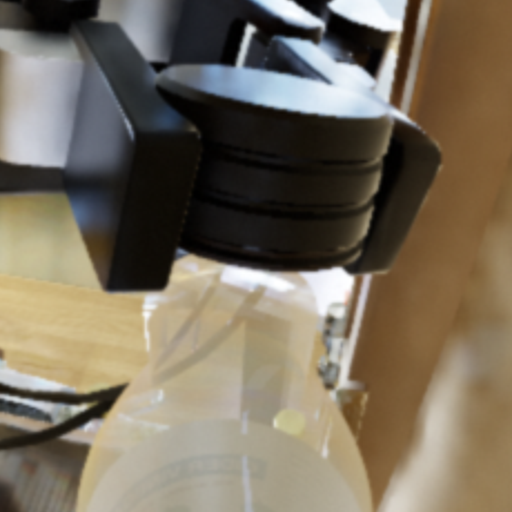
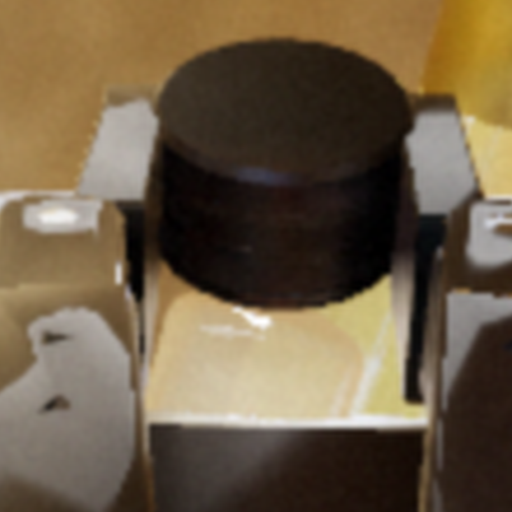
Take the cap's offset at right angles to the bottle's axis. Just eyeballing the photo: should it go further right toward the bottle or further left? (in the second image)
It should go further right.

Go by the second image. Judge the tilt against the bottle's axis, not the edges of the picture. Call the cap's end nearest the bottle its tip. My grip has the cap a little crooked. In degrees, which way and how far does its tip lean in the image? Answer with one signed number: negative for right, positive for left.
-11.6°

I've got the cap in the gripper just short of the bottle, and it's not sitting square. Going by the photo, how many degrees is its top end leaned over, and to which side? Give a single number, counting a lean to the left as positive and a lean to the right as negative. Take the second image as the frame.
11.6°

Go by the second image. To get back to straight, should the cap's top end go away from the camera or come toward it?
Away
